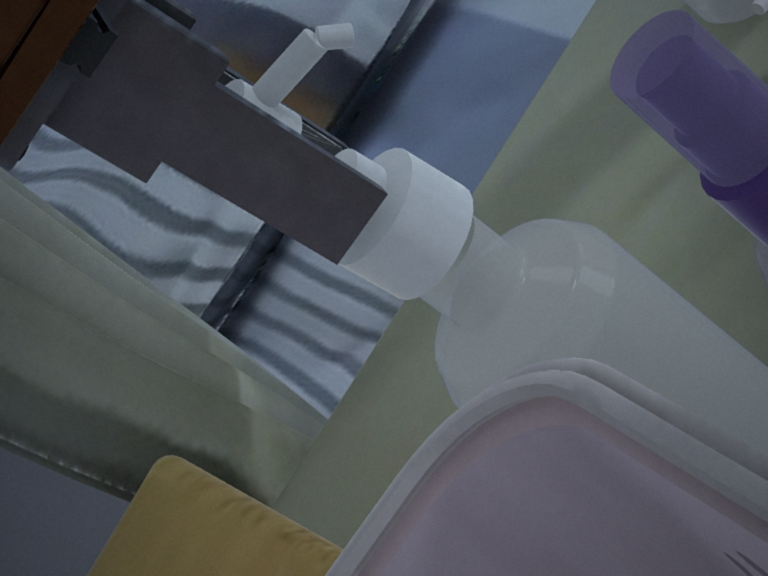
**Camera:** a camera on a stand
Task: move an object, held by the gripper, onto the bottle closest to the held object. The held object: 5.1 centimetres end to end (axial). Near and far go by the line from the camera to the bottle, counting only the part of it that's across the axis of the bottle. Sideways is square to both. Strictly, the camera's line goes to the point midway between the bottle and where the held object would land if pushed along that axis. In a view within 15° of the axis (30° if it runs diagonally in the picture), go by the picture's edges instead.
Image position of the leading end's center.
(432, 243)
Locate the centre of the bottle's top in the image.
(485, 286)
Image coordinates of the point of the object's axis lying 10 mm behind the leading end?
(393, 218)
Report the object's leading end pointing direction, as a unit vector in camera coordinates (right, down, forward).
[0.75, 0.47, 0.46]
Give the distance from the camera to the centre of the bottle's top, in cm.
37.8 cm
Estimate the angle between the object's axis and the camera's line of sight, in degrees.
61.9°
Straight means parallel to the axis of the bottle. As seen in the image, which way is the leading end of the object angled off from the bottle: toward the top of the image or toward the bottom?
top
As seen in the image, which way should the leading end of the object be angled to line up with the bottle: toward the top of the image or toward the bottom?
bottom
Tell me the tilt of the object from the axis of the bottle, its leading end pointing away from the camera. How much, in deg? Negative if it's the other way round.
-1.4
